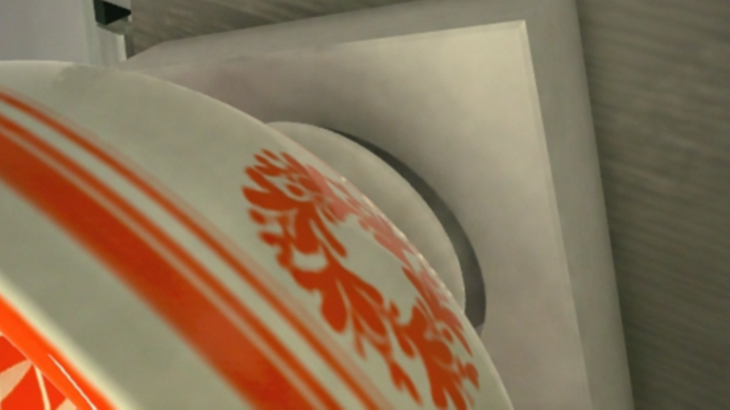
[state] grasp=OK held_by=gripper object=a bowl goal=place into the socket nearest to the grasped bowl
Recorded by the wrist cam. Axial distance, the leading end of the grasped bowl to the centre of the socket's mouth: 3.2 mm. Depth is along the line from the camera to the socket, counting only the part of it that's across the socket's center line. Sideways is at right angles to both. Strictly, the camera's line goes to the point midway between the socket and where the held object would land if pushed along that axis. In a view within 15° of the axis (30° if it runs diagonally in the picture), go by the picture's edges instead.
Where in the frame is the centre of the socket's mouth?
(342, 262)

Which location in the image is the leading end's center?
(336, 243)

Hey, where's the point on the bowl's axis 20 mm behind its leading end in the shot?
(262, 321)

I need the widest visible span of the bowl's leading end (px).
292 px

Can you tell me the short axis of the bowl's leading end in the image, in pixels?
171 px

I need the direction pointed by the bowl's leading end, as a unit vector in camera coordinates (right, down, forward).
[0.58, -0.53, 0.62]

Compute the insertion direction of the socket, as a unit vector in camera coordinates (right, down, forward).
[0.54, -0.46, 0.70]

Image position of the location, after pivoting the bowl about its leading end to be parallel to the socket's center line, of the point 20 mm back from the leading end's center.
(266, 315)

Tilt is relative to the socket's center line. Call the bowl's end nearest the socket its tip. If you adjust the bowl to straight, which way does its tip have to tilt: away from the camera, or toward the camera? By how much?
Away from the camera, 6 degrees

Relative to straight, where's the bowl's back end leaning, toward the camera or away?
It's leaning away from the camera.

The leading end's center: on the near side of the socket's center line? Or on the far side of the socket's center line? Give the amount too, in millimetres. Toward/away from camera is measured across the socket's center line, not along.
near side, 6.0 mm

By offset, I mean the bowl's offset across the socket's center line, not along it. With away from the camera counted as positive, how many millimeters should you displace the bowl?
6.0 mm
